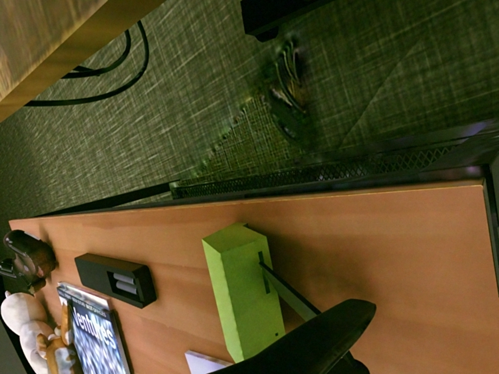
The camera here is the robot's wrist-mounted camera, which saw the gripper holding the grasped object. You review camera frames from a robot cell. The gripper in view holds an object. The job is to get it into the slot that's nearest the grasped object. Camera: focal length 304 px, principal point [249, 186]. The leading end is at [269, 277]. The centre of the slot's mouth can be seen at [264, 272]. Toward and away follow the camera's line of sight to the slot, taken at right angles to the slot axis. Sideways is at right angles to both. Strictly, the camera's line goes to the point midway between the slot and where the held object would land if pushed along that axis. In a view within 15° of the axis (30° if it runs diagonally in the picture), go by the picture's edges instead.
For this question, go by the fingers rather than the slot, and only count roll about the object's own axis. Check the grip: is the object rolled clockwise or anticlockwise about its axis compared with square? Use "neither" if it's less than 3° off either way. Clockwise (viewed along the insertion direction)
anticlockwise
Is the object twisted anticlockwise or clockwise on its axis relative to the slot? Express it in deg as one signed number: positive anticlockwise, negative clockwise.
21
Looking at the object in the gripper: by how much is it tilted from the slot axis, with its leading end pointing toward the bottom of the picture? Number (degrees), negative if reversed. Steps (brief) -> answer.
Leading end at [269, 277]
30 mm back along its center line: [295, 301]
If it were straight, that would be at [298, 297]
The difference has a component of 4.7 px toward the bottom of the picture
At about 2.09 px/mm, that's 4.7 / 2.09 = 2.2 mm
Its back end leans asin(2.2 / 30) = 4° that way, so its leading end points toward the top of the picture
Answer: -4
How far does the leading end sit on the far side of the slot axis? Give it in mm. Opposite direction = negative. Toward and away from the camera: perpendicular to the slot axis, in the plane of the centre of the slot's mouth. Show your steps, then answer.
Leading end at [269, 277], slot at [264, 272]
Gap along the axis ≈ 2.2 mm
Pushed straight in, it lands at [267, 276]
Its miss has a component of 4.8 px further from the camera
Scale that way ≈ 1.46 px/mm
Offset = 4.8 / 1.46 = 3.3 mm
Answer: 3.3
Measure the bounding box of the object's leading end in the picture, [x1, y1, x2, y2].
[257, 259, 280, 294]
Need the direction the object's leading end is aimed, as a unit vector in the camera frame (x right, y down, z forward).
[-0.36, -0.11, 0.93]
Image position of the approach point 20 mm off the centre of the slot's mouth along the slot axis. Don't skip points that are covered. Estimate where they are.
[281, 284]
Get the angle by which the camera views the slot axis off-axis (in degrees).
33°
